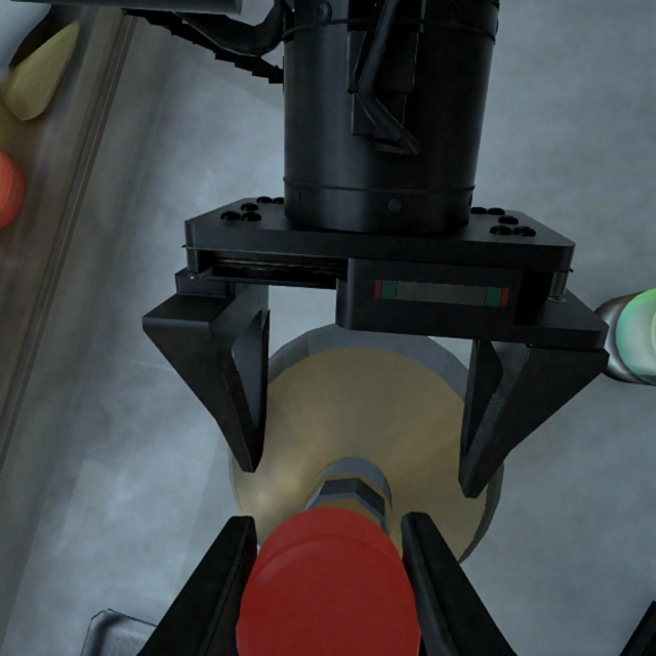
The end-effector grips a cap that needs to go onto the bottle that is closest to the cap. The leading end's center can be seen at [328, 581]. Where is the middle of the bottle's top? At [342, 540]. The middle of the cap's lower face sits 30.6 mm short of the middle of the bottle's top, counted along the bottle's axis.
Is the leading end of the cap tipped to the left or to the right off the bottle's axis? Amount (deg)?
Left, 6.0°
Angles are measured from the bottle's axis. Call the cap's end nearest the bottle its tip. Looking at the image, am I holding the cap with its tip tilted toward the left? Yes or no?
Yes
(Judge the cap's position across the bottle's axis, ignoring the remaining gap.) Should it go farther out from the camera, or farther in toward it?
Farther out from the camera, 3 mm.
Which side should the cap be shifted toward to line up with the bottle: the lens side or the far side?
the far side
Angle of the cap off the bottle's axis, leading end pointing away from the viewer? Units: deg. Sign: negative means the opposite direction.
2.7
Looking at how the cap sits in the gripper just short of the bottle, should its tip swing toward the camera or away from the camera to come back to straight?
Its tip should swing 2.7° toward the camera.
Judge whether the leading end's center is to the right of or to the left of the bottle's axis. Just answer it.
Left
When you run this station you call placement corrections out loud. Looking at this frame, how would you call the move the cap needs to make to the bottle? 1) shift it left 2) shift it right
2
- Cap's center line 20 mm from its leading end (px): [328, 635]
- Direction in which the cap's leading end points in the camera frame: [0.00, 0.08, 1.00]
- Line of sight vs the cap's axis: 23.7°
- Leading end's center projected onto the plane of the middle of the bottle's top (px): [341, 528]
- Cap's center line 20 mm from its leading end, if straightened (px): [314, 637]
